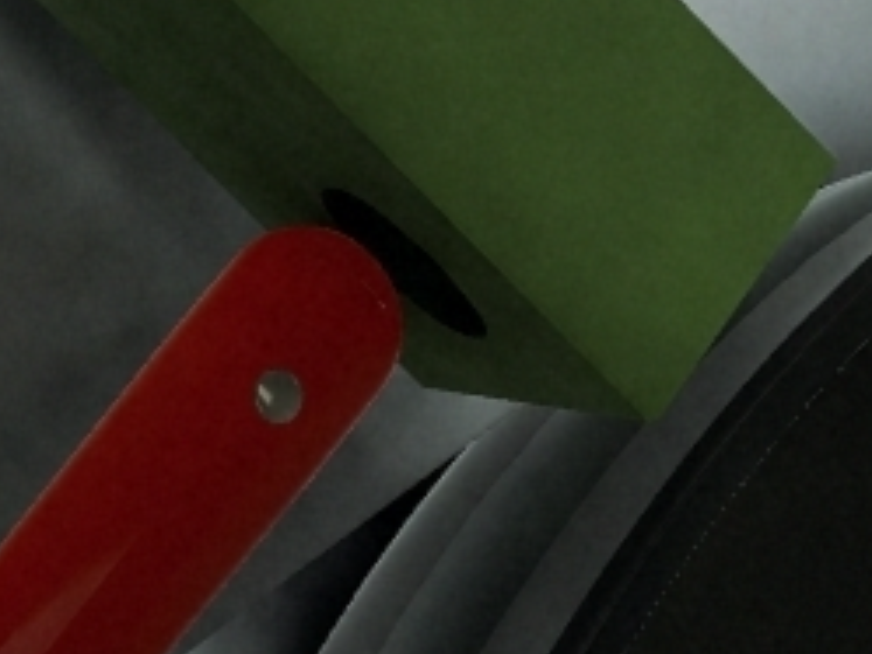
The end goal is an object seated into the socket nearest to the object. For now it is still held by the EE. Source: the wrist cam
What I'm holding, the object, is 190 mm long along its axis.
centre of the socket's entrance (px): [402, 263]
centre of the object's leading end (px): [364, 253]
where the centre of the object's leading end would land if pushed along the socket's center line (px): [367, 250]
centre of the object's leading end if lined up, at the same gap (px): [399, 266]
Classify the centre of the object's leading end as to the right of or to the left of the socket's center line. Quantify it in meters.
left, 0.0031 m
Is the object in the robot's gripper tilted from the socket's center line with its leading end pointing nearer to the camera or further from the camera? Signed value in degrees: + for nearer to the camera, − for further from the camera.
-1
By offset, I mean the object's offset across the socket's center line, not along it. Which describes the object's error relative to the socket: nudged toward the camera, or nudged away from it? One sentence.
It's nudged away from the camera.
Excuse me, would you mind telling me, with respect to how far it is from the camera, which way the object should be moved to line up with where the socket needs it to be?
Nearer the camera
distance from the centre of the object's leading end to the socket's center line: 0.0050 m
